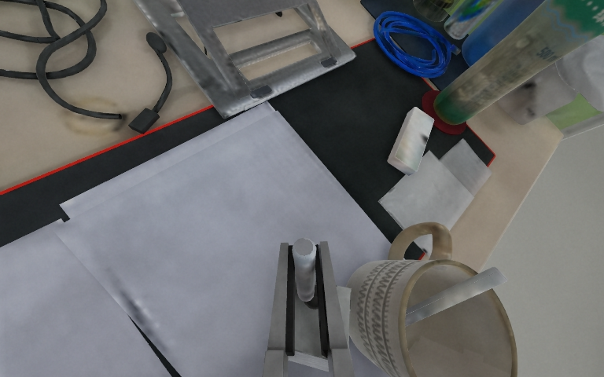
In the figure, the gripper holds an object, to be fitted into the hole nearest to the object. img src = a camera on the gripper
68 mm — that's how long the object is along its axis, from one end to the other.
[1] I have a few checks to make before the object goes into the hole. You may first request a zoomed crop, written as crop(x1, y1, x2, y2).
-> crop(260, 230, 360, 330)
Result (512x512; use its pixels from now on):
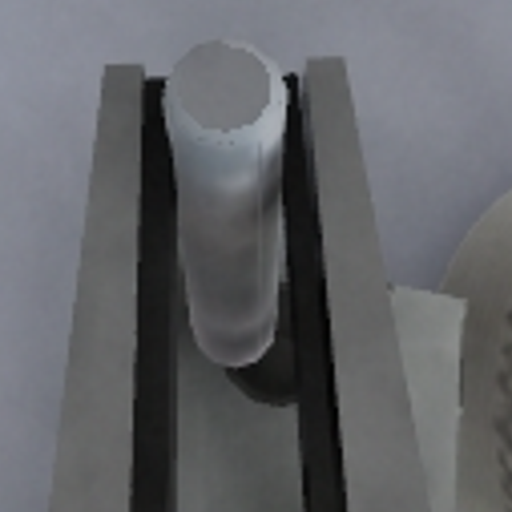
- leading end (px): (233, 324)
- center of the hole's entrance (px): (277, 341)
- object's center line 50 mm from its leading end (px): (227, 168)
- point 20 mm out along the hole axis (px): (280, 276)
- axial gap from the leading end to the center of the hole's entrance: 1.7 mm
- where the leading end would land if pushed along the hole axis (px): (233, 329)

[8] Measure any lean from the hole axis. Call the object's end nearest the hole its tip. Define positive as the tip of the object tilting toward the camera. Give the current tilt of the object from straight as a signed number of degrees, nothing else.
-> -5

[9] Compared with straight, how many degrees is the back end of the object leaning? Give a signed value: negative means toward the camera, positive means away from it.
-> -5°

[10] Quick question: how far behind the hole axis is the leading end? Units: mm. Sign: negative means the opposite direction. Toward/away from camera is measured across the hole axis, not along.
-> 1.3

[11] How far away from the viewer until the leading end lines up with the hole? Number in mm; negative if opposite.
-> -1.3

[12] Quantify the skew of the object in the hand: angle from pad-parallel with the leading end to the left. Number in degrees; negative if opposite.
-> 0

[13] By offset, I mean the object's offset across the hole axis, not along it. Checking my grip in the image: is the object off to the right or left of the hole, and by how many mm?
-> Left, 6.2 mm

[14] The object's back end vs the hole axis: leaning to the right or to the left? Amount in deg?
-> 0°
